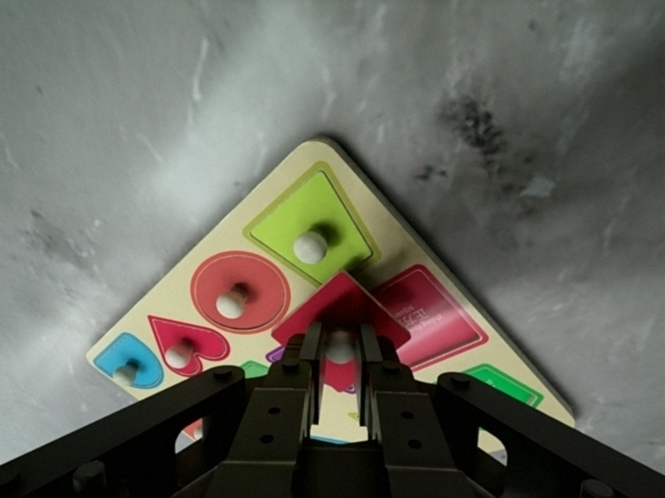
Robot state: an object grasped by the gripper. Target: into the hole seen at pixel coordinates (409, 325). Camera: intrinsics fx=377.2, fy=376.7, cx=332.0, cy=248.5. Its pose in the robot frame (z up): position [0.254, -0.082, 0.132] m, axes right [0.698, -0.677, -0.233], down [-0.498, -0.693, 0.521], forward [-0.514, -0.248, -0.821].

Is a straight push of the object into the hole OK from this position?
No. Swing the object's tail end 10° left and 13° away from the camera, pivoting on its leading end. Turn it 2° clockwise, as seen from its tail end. Move the object 28 mm right. Then push it straight in.

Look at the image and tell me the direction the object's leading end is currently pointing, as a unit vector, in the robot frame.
[-0.29, -0.01, -0.96]

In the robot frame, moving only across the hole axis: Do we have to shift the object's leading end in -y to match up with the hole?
Yes

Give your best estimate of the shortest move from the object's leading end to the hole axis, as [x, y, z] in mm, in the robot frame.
[18.4, -21.3, 0.0]
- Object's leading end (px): (340, 331)
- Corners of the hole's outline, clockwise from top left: (340, 314), (419, 268), (482, 338), (401, 372)
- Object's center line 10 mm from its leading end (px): (340, 345)
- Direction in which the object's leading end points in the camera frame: [0.03, -0.35, 0.94]
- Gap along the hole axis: 13 mm
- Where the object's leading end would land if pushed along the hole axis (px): (346, 311)
